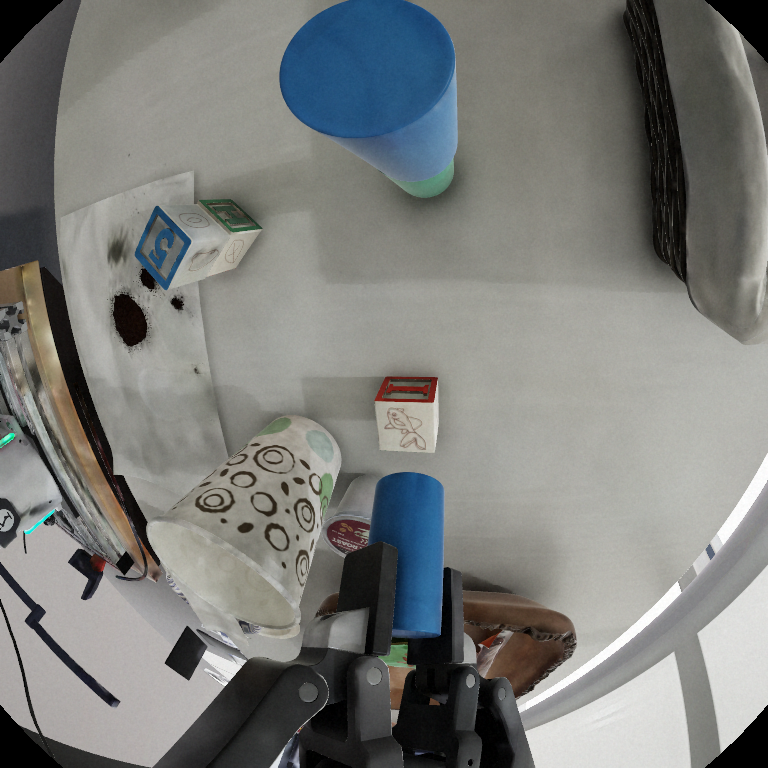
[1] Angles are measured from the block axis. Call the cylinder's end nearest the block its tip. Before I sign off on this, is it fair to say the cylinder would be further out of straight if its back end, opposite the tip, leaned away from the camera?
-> Yes
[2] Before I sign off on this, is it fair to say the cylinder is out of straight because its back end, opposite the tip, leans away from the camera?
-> Yes
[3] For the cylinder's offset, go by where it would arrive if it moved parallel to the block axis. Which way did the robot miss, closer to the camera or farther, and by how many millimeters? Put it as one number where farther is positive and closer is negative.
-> +3.9 mm
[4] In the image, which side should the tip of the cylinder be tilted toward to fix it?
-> Right
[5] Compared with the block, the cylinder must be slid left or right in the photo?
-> Left
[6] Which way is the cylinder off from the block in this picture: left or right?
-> right
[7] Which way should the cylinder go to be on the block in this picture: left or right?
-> left
